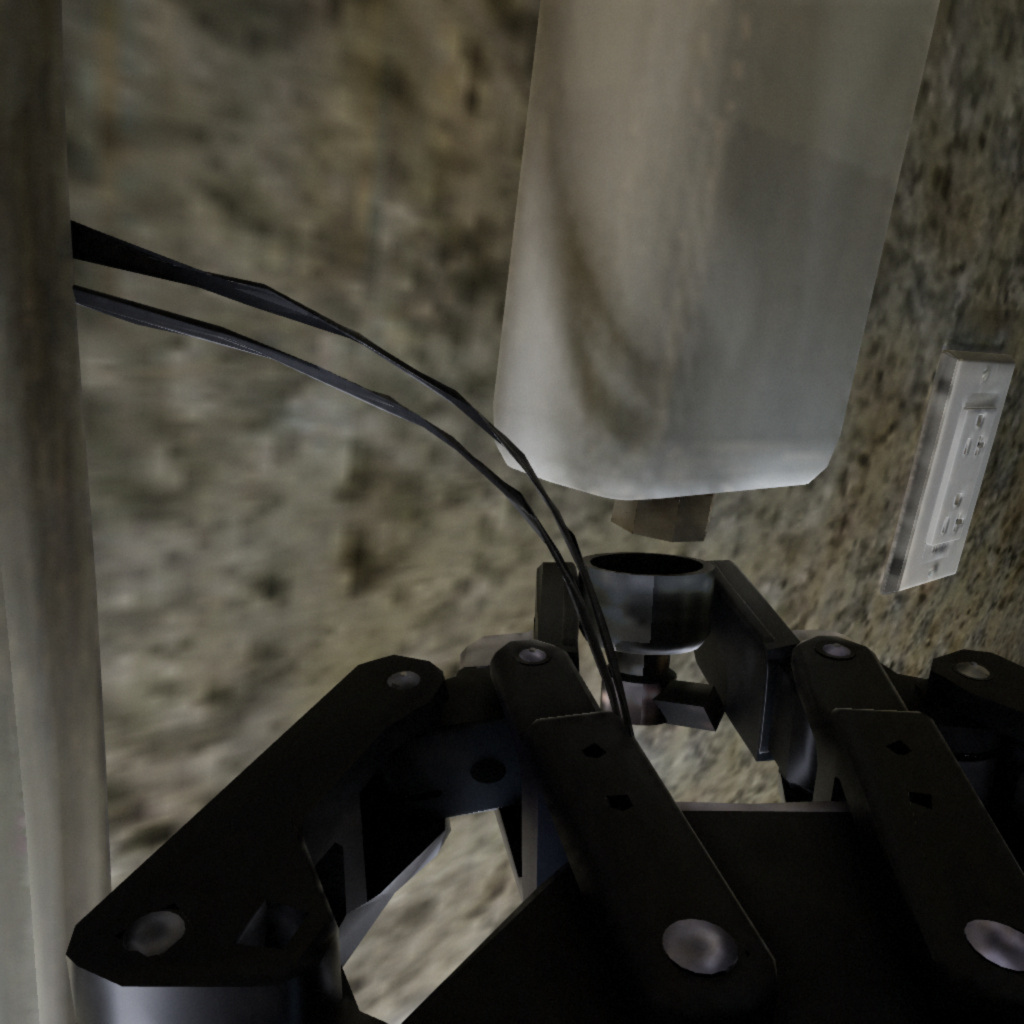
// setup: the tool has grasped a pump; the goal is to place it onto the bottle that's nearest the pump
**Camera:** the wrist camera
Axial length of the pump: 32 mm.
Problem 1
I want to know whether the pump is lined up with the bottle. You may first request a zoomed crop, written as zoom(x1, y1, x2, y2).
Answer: zoom(490, 440, 780, 730)
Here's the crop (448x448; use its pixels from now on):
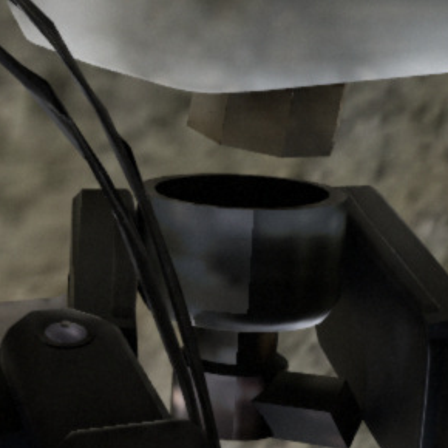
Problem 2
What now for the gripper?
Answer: Swing the pump's back end 6° to the left and 5° further from the camera, pivoting on its leading end. Shift the pump 1 mm to the right and 12 mm further from the camera. Then push it straight on.
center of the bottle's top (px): [262, 133]
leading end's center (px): [241, 186]
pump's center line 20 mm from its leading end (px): [231, 342]
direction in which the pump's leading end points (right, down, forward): [0.04, -0.99, -0.16]
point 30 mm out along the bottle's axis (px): [223, 342]
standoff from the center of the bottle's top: 4 mm
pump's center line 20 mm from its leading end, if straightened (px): [214, 334]
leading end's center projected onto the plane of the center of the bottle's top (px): [247, 156]
